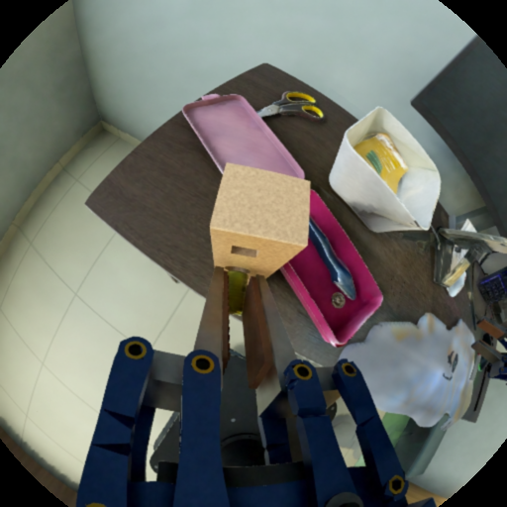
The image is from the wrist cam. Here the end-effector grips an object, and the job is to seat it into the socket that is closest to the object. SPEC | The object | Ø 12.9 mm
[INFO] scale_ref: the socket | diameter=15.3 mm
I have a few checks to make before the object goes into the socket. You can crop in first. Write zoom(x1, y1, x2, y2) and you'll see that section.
zoom(190, 230, 290, 330)
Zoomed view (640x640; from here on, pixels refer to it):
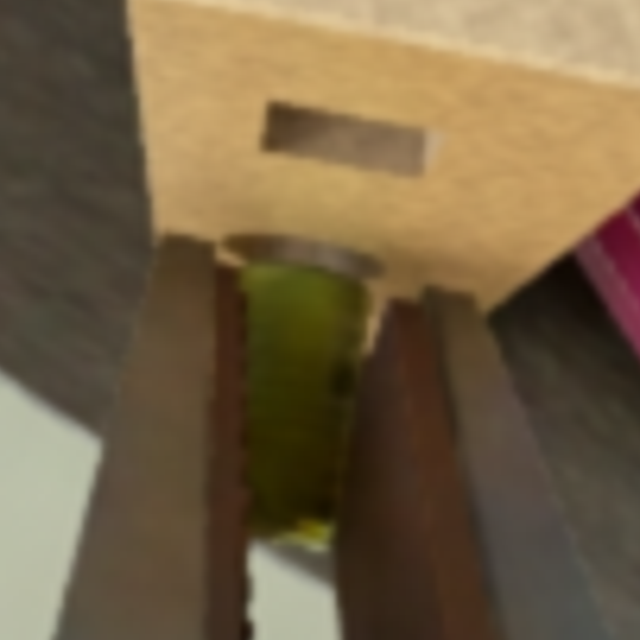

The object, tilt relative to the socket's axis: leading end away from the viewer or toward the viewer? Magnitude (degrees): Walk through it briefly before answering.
If it were straight, the object would be seen about 79° from end-on
It's seen about 78° from end-on
Its rear end leans 79 - 78 = 1° toward the viewer, so its leading end points away from the viewer
Answer: away, 1°

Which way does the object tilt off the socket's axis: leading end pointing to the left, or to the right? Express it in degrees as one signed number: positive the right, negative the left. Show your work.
Leading end at (302, 276)
20 mm back along its center line: (264, 506)
If it were straight, that would be at (264, 506)
The difference has a component of 0.3 px to the right
At about 11.94 px/mm, that's 0.3 / 11.94 = 0.0 mm
Its rear end leans asin(0.0 / 20) = 0° that way
Answer: 0

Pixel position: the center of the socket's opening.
(304, 257)

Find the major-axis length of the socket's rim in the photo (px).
173 px

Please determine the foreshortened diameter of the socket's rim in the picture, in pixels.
36 px

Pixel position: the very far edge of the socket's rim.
(301, 274)

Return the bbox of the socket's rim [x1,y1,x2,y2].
[219, 233, 389, 279]

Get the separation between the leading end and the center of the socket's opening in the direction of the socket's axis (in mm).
2.1 mm

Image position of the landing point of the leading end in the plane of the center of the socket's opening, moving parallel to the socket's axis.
(306, 253)

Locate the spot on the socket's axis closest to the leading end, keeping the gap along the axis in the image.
(300, 280)
